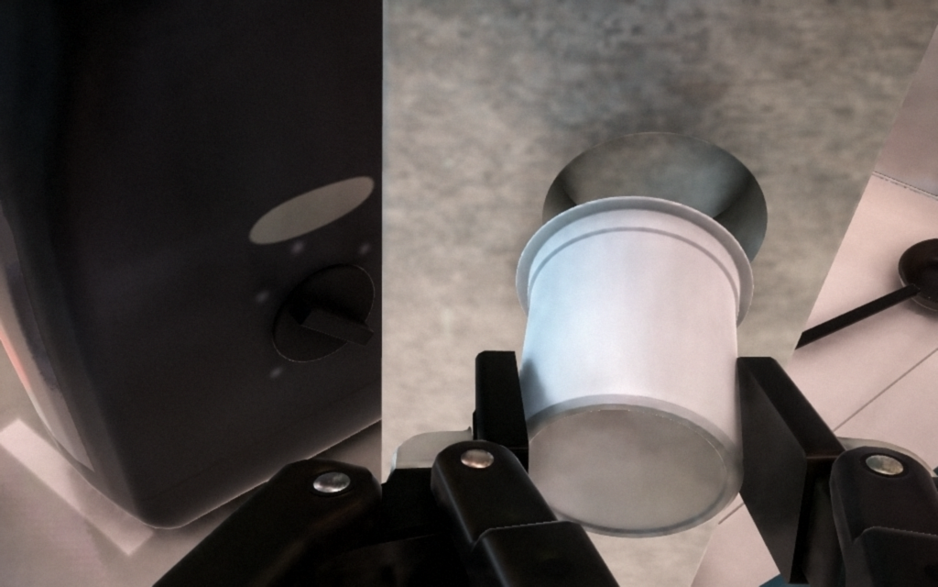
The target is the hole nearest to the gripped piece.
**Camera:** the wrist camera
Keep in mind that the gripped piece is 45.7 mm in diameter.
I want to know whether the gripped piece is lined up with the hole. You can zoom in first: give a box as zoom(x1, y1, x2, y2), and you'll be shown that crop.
zoom(320, 0, 860, 540)
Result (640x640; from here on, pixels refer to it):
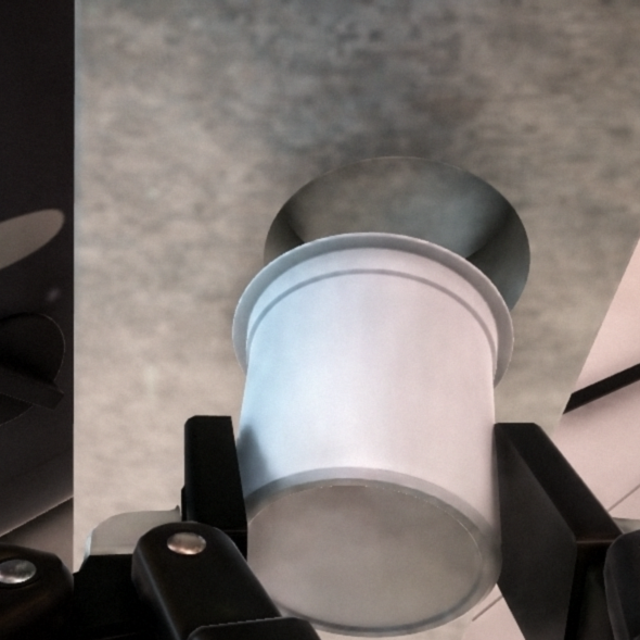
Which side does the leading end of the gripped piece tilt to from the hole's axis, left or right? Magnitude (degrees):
0.4° right
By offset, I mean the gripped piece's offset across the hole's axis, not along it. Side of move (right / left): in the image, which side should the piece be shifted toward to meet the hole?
Right
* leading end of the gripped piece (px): (370, 337)
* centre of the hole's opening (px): (393, 266)
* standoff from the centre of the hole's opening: 19 mm
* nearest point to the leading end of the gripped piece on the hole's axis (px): (392, 340)
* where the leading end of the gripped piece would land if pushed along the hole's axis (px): (373, 264)
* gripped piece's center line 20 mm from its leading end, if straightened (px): (366, 425)
